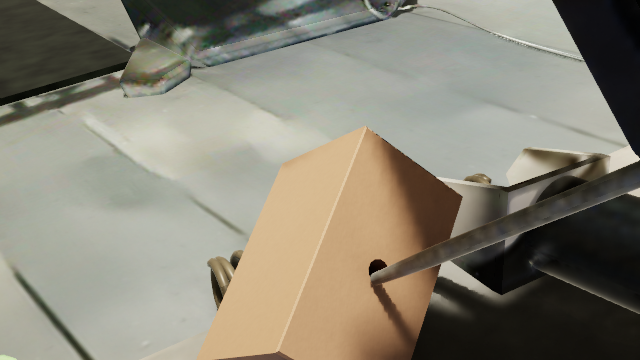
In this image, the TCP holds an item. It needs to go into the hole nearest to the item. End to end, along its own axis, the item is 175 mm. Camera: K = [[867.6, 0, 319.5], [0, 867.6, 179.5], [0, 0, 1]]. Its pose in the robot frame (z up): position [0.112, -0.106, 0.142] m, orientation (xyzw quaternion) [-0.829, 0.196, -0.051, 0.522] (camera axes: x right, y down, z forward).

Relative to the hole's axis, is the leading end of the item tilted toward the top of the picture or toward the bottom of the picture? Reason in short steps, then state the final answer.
Leading end at [375, 279]
50 mm back along its center line: [531, 217]
If it were straight, that would be at [533, 246]
The difference has a component of 28.6 px toward the top of the picture
At about 5.34 px/mm, that's 28.6 / 5.34 = 5.4 mm
Its tail end leans asin(5.4 / 50) = 6° that way, so its leading end points toward the bottom of the picture
Final answer: down
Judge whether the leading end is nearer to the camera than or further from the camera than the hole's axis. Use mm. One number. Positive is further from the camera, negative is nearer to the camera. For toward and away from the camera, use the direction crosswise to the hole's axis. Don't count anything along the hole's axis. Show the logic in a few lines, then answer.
Leading end at [375, 279], hole at [378, 271]
Gap along the axis ≈ 1.0 mm
Pushed straight in, it lands at [372, 279]
Its miss has a component of 7.7 px nearer to the camera
Scale that way ≈ 3.36 px/mm
Offset = 7.7 / 3.36 = 2.3 mm
Final answer: -2.3
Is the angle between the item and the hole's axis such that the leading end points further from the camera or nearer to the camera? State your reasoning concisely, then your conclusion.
Leading end at [375, 279]
50 mm back along its center line: [531, 217]
If it were straight, that would be at [533, 246]
The difference has a component of 5.4 px further from the camera
At about 3.64 px/mm, that's 5.4 / 3.64 = 1.5 mm
Its tail end leans asin(1.5 / 50) = 2° that way, so its leading end points nearer to the camera
Final answer: nearer
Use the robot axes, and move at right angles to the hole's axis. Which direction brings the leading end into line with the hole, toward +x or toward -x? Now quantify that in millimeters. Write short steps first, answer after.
Move toward the bottom of the picture ≈ -1.6 mm, along [-0.11, -0.55, -0.83]
Move further from the camera ≈ 2.3 mm, along [0.94, 0.22, -0.26]
x: -1.6 × -0.11 + 2.3 × 0.94 = 2.3 mm
Final answer: +x, 2.3 mm
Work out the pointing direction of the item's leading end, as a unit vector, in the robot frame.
[-0.36, 0.74, -0.57]
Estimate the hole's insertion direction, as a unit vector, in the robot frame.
[-0.32, 0.81, -0.49]
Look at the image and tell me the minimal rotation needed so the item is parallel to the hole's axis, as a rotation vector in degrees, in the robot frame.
[6, 0, -3]
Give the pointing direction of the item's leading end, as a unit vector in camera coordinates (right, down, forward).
[-0.54, 0.32, 0.78]
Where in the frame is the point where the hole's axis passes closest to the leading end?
[381, 270]
